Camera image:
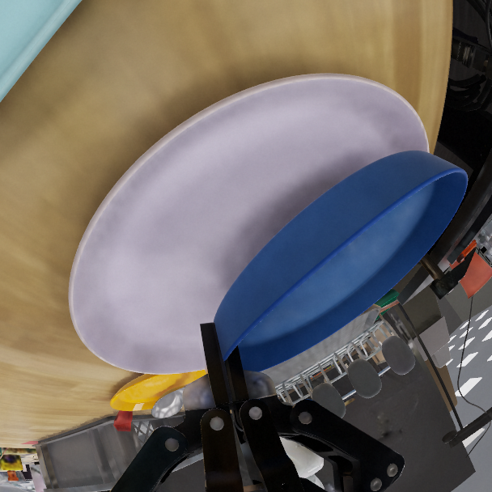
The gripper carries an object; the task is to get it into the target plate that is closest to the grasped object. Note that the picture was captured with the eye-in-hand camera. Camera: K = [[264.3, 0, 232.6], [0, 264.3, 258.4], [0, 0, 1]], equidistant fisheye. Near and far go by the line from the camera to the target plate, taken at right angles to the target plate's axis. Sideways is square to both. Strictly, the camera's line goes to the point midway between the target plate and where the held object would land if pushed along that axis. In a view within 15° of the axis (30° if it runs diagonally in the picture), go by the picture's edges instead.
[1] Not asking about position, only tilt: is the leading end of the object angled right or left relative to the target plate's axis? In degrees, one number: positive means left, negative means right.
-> +1

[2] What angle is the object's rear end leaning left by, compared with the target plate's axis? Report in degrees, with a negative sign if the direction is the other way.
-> -1

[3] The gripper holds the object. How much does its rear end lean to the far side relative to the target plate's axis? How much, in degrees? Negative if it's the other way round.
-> +3

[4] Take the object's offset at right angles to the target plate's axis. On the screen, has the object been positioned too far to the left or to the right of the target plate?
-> It has been positioned too far to the right.

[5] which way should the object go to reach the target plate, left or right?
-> left

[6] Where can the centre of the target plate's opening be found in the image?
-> [288, 284]

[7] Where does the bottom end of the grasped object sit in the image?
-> [339, 267]

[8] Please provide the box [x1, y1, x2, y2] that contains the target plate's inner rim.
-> [75, 81, 427, 371]

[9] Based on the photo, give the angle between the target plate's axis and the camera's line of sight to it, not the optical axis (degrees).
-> 68 deg

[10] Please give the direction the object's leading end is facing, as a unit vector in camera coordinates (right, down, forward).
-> [-0.44, -0.73, 0.52]

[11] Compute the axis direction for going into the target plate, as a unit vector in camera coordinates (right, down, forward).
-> [-0.41, -0.73, 0.55]

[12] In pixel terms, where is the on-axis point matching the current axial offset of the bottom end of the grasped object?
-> [295, 295]

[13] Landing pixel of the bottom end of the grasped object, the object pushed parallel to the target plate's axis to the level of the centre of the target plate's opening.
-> [331, 257]
